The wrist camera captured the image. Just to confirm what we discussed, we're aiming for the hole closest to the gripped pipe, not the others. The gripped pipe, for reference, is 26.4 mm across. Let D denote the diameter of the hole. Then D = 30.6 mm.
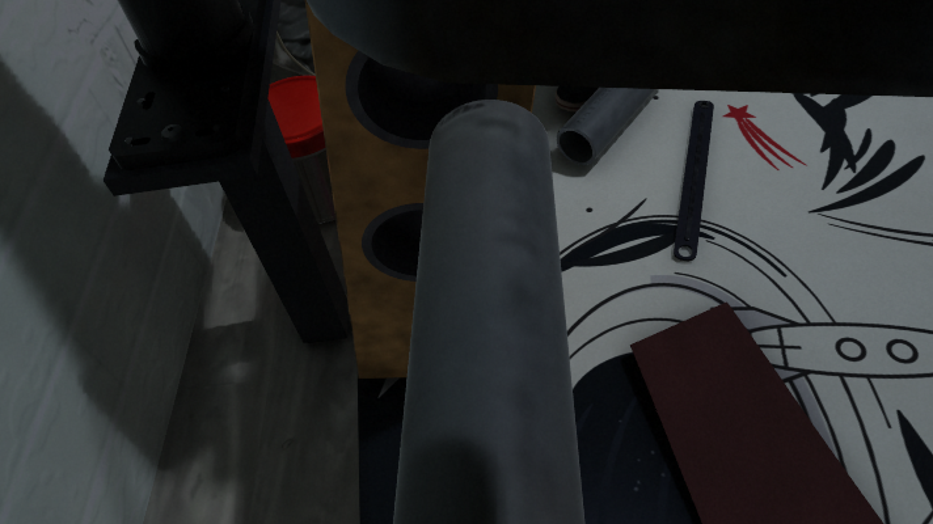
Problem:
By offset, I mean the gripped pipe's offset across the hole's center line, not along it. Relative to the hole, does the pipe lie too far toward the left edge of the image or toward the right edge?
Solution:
It lies too far toward the right edge.

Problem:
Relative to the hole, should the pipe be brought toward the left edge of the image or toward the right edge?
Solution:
It should be brought toward the left edge.

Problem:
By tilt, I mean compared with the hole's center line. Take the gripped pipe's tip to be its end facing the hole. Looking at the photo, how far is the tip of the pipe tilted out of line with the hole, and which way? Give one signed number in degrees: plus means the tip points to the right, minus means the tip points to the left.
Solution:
4°

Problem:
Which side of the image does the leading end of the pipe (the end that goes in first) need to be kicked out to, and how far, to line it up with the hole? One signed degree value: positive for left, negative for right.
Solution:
4°

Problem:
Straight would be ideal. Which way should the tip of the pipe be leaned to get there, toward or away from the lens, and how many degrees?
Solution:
Toward the lens, 5°
